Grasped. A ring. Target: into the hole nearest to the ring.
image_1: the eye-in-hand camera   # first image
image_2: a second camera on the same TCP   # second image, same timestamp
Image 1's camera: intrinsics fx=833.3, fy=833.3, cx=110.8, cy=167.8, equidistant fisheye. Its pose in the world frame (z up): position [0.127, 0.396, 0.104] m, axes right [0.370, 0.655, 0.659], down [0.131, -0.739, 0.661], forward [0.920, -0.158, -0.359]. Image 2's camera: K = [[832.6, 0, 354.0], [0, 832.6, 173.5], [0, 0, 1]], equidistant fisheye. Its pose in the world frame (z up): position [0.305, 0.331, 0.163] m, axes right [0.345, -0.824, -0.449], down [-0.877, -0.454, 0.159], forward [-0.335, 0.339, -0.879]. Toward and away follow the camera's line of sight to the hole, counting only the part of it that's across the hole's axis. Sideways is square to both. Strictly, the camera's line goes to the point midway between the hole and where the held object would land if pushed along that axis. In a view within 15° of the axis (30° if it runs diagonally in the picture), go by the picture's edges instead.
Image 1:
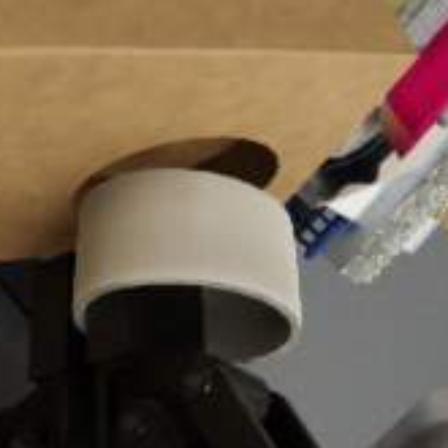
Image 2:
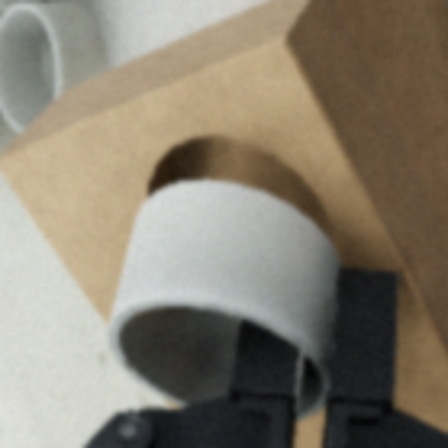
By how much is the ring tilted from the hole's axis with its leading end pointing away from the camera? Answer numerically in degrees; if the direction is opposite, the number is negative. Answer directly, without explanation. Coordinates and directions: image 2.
-14
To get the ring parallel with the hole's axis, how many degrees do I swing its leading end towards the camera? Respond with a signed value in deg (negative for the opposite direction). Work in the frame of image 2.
-14
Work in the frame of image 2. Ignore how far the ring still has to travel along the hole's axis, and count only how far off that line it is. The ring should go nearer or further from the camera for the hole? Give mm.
Further, 2 mm.
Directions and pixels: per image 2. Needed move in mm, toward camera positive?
-2 mm
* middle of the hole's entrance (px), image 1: (178, 188)
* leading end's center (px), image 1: (188, 224)
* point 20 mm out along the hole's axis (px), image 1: (218, 305)
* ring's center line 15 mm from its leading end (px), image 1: (189, 310)
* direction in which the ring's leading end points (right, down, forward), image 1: [0.04, -0.80, 0.60]
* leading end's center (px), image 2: (240, 257)
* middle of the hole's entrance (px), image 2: (242, 241)
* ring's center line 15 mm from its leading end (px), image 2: (225, 351)
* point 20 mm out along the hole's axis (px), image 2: (200, 331)
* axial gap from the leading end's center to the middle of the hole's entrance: 0.6 cm
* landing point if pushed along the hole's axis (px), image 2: (250, 235)
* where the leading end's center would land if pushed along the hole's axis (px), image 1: (177, 193)
